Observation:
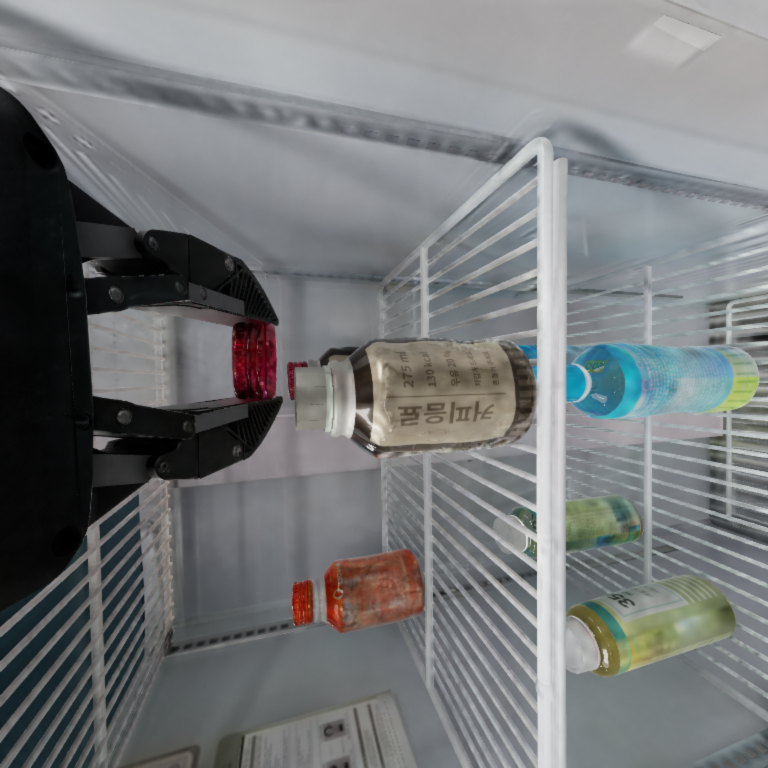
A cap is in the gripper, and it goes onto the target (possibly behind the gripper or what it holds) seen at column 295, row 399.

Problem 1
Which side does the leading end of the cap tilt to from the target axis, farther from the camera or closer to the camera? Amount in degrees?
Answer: farther, 4°
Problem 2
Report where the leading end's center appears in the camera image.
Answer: [275, 361]
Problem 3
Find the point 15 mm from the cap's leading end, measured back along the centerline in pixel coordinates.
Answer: [243, 361]
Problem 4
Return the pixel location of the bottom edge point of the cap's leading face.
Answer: [276, 398]
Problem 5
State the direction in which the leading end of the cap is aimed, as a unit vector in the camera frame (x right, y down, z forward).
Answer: [0.94, -0.02, 0.35]
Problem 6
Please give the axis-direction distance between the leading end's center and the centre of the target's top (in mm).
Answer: 9.5 mm
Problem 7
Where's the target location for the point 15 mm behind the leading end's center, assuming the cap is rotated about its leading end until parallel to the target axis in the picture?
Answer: [243, 361]
